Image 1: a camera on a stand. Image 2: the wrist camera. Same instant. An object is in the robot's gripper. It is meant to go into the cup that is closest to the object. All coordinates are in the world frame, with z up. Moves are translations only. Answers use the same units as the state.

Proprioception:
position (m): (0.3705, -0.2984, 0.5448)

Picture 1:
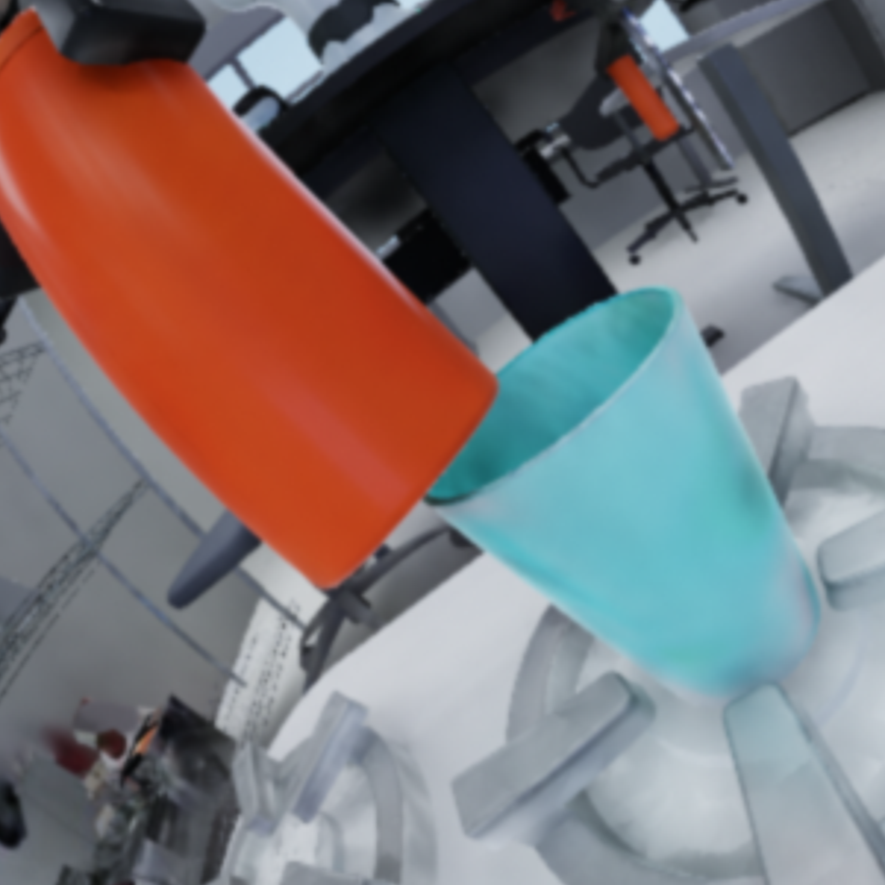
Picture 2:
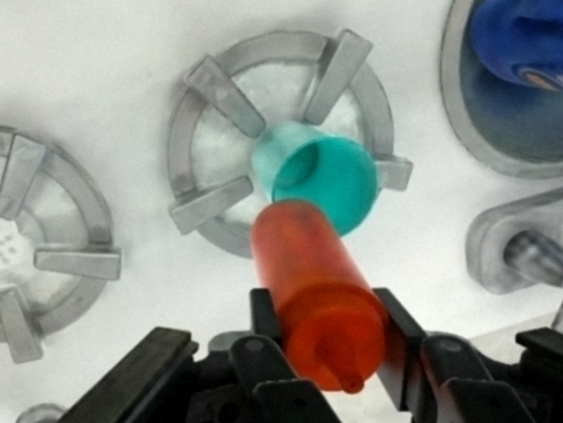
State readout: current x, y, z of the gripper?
(0.3705, -0.2984, 0.5448)

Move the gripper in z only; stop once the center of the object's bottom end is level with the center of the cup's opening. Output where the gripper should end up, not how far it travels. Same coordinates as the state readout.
(0.3705, -0.2984, 0.5408)
